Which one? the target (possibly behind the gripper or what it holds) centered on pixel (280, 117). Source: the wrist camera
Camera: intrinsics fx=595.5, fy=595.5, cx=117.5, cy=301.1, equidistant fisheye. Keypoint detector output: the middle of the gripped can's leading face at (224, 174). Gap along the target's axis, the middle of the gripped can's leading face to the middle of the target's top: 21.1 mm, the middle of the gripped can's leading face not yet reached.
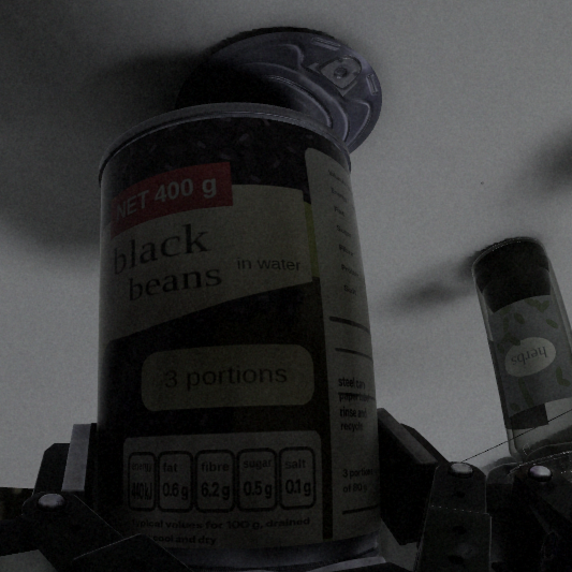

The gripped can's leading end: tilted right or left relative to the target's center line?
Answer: right
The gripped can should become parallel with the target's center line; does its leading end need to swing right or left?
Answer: left
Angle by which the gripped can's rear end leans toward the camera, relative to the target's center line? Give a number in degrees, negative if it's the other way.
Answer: -10
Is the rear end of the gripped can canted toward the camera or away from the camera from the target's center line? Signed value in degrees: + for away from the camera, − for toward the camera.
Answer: 10
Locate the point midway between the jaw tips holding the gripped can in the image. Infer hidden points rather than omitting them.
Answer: (227, 441)
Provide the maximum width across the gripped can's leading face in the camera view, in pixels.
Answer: 251
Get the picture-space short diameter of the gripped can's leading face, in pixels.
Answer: 123
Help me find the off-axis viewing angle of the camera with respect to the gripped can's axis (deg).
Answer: 61
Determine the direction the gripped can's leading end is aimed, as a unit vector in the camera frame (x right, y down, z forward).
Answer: [0.01, -0.96, 0.29]
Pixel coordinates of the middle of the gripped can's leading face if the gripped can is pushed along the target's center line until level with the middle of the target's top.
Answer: (218, 122)
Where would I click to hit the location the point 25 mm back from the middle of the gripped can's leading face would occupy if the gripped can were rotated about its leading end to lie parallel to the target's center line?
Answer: (232, 245)
